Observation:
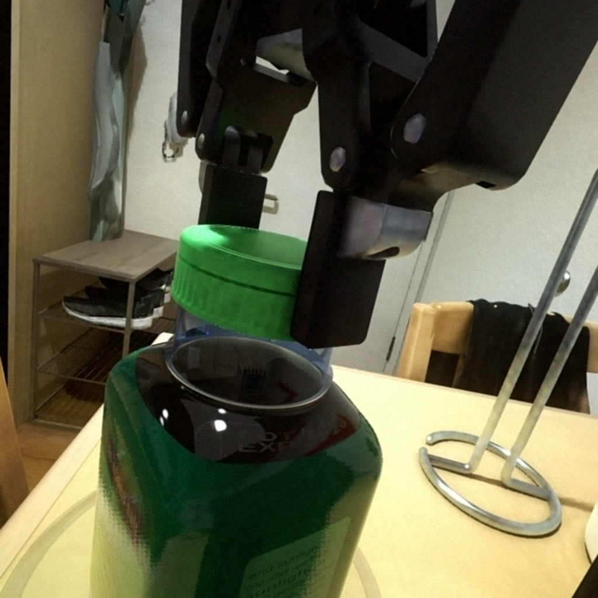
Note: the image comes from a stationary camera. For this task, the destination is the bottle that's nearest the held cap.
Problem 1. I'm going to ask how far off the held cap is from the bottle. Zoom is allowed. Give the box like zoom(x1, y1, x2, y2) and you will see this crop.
zoom(110, 200, 450, 540)
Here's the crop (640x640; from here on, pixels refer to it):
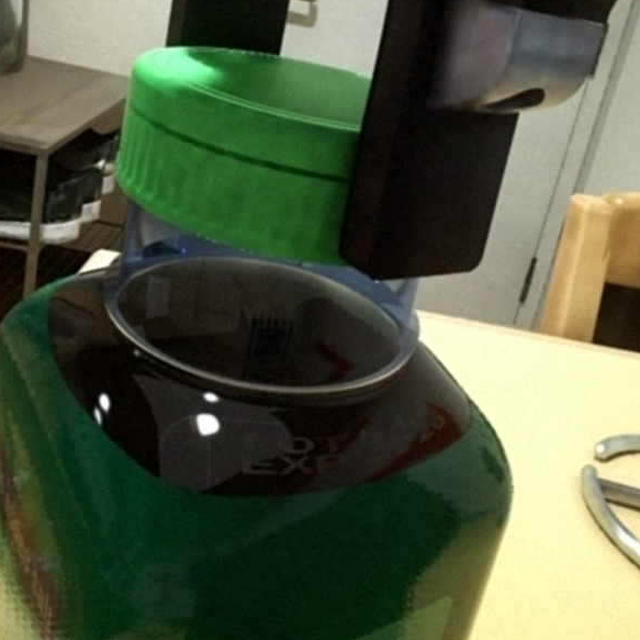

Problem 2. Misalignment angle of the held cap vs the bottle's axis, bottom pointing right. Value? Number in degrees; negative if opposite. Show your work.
Bottom at [292, 192]
10 mm back along its center line: [304, 137]
If it were straight, that would be at [304, 137]
The difference has a component of 0.0 px right
At about 5.98 px/mm, that's 0.0 / 5.98 = 0.0 mm
Its tail end leans asin(0.0 / 10) = 0° that way
Final answer: 0

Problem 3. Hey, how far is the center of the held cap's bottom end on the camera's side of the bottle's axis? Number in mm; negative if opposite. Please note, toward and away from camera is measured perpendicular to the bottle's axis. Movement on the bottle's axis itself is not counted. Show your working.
Bottom at [292, 192], bottle at [267, 290]
Gap along the axis ≈ 18.6 mm
Pushed straight on, it lands at [272, 289]
Its miss has a component of 1.2 px away from the camera
Scale that way ≈ 2.45 px/mm
Offset = 1.2 / 2.45 = 0.5 mm
Final answer: -0.5

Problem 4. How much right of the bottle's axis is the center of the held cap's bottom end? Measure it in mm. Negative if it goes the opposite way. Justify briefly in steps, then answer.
Bottom at [292, 192], bottle at [267, 290]
Gap along the axis ≈ 18.6 mm
Pushed straight on, it lands at [272, 289]
Its miss has a component of 5.2 px right
Scale that way ≈ 5.64 px/mm
Offset = 5.2 / 5.64 = 0.9 mm
Final answer: +0.9

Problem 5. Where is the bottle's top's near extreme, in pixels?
[249, 374]

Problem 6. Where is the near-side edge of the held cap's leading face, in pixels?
[280, 259]

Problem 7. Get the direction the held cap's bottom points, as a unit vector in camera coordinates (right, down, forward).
[-0.21, 0.93, 0.29]

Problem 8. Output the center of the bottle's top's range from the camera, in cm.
13.9 cm

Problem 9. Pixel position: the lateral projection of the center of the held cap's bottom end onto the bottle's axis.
[287, 192]

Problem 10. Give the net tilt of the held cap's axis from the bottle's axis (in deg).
0°
